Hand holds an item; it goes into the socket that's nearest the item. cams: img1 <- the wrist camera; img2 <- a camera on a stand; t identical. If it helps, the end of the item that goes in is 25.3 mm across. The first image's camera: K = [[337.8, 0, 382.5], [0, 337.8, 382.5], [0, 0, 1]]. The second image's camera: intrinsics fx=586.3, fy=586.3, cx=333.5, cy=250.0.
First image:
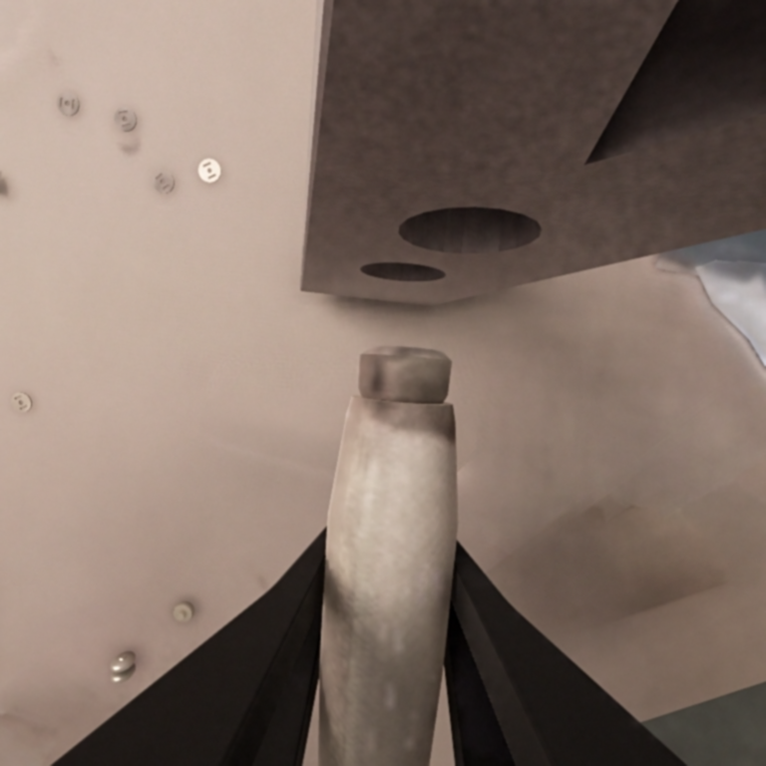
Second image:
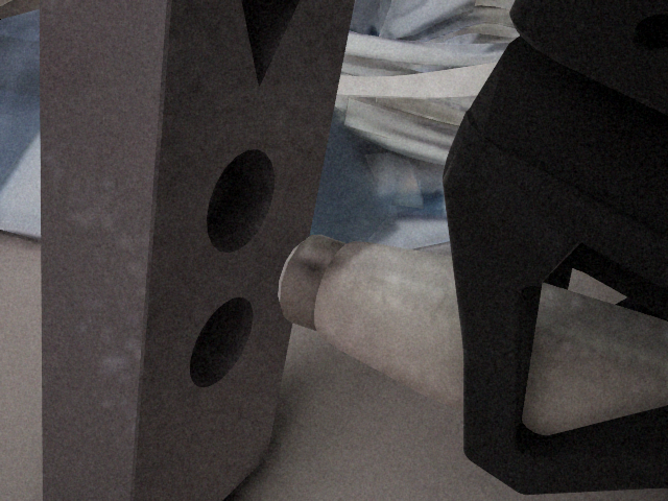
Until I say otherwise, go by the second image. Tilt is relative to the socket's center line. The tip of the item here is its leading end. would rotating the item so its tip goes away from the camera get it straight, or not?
no
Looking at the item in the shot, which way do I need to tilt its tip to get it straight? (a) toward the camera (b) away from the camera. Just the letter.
a
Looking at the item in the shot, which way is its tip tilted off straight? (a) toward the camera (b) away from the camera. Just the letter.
b
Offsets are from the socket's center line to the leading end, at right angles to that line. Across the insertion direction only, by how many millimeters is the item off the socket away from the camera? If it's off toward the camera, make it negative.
-3.4 mm
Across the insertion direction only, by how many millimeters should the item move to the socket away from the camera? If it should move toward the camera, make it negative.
+3.4 mm
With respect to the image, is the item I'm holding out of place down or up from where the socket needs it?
down
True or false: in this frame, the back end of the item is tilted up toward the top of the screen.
True
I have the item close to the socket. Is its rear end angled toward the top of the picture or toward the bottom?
Top
